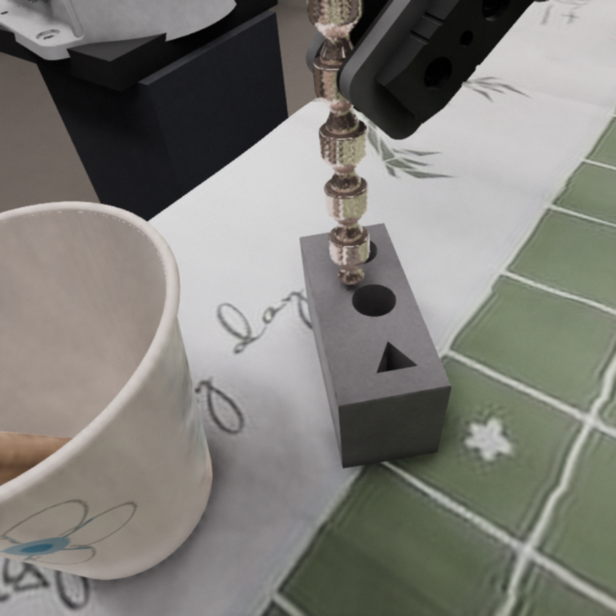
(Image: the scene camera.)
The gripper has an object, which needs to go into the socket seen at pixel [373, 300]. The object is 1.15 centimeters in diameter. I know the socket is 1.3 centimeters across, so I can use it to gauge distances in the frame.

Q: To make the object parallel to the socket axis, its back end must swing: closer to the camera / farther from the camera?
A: closer

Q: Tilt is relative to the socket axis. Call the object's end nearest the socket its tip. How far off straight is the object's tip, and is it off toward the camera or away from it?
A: 4.1°, toward the camera

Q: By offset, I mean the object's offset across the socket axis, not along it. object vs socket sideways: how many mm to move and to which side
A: 6.7 mm, right

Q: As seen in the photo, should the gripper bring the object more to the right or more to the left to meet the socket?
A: It should bring it more to the right.

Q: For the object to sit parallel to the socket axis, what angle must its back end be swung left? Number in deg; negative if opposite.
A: -1.3

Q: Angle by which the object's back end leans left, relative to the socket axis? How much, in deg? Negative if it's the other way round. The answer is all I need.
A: +1.3

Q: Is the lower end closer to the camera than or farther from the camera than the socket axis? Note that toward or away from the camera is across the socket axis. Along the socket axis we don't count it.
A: farther

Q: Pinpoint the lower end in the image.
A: (351,276)

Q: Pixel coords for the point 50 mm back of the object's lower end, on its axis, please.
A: (341,117)

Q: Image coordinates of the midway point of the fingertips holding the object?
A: (371,75)

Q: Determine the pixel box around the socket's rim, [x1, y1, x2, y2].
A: [351, 284, 396, 316]

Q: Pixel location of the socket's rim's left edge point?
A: (351,300)

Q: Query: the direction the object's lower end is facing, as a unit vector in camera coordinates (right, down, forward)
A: [0.10, 0.72, 0.69]

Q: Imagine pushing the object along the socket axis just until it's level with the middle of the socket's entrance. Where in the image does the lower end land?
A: (351,283)
